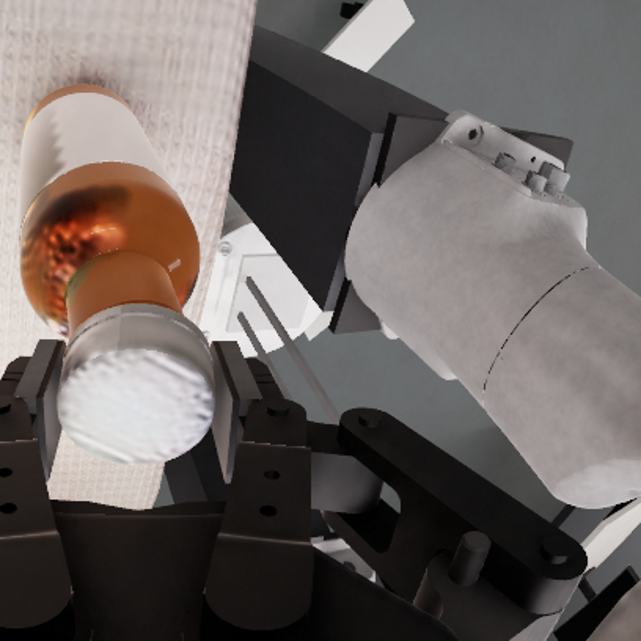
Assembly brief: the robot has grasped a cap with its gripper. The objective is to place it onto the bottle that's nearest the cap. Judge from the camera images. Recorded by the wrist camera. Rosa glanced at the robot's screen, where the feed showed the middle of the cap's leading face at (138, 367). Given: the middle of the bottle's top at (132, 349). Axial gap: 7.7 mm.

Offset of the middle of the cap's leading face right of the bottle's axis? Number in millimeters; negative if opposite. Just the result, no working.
0.0
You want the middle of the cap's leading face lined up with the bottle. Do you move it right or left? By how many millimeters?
0.0 mm
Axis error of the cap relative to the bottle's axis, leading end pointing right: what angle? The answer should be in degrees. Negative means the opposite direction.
+10
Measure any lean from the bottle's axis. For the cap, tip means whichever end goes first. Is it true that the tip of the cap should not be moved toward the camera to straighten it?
No
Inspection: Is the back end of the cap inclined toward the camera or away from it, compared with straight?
The back end is inclined 8° toward the camera.
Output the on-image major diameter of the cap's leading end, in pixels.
149
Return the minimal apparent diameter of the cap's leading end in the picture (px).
119
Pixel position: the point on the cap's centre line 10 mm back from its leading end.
(138, 390)
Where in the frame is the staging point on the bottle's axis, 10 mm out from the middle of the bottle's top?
(139, 372)
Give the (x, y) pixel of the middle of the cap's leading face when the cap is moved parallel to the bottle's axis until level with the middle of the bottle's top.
(132, 349)
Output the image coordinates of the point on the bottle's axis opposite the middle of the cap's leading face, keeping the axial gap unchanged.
(138, 367)
